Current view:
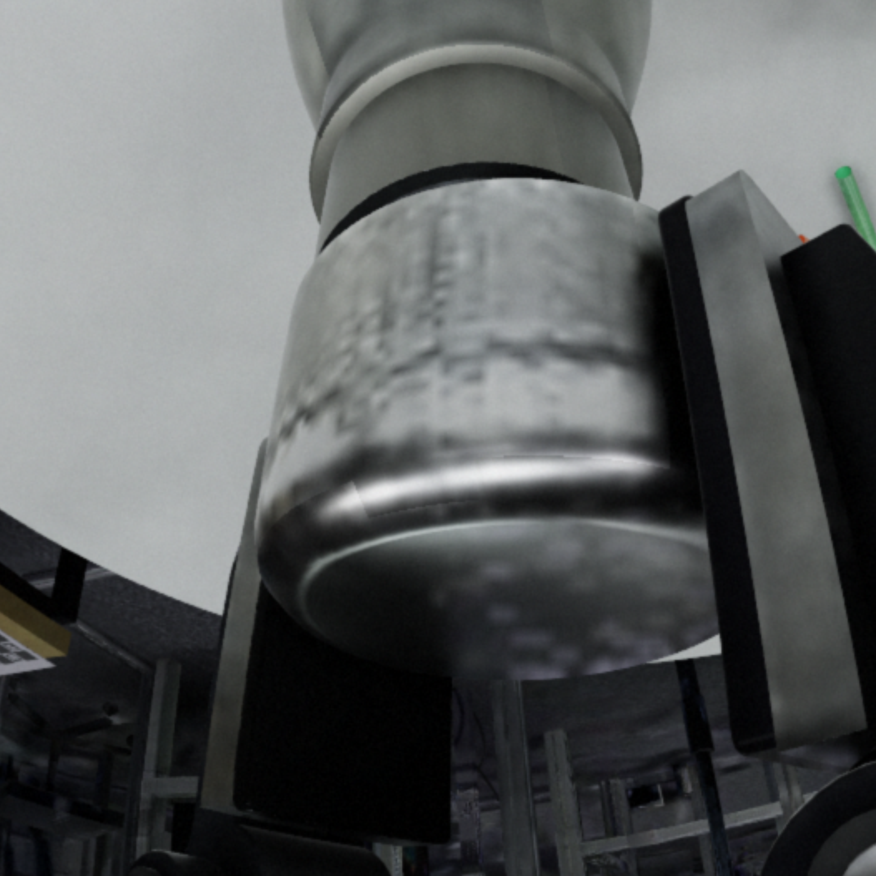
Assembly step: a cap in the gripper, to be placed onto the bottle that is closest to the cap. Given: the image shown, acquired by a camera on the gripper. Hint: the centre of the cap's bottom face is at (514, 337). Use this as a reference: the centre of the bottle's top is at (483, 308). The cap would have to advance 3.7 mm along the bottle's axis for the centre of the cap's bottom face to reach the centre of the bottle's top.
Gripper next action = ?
Swing the cap's back end 3 degrees right and 5 degrees toward the camera, pivoting on its leading end. Shift the cap 2.5 mm left. Then push it straight on.

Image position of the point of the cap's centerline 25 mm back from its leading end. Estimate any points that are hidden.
(520, 602)

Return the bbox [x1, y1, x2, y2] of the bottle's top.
[309, 160, 656, 420]

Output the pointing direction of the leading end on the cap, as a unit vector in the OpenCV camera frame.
[-0.04, -0.74, 0.67]

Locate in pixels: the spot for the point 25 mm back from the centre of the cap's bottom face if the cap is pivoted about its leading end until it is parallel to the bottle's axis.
(540, 588)

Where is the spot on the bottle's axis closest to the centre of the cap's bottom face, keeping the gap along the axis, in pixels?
(485, 337)

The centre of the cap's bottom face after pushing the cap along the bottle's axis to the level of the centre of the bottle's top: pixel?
(511, 309)
